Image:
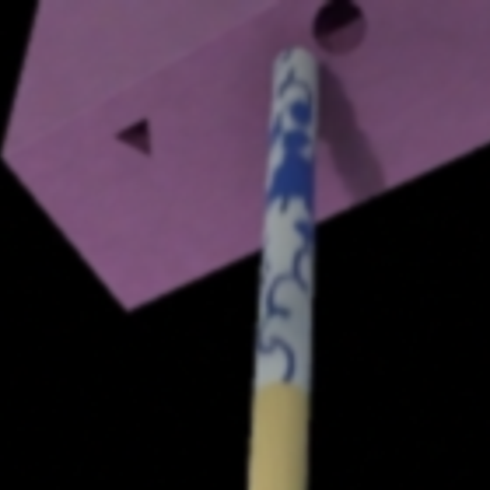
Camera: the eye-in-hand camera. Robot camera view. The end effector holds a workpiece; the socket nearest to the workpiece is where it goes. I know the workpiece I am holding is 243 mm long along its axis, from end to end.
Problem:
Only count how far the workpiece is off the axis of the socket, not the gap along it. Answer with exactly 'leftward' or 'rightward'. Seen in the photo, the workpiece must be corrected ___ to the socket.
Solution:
rightward
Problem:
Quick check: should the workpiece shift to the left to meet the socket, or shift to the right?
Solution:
It should shift to the right.
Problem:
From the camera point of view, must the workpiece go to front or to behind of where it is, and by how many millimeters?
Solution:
To front, 3 mm
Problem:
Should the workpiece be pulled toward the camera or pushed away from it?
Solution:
pulled
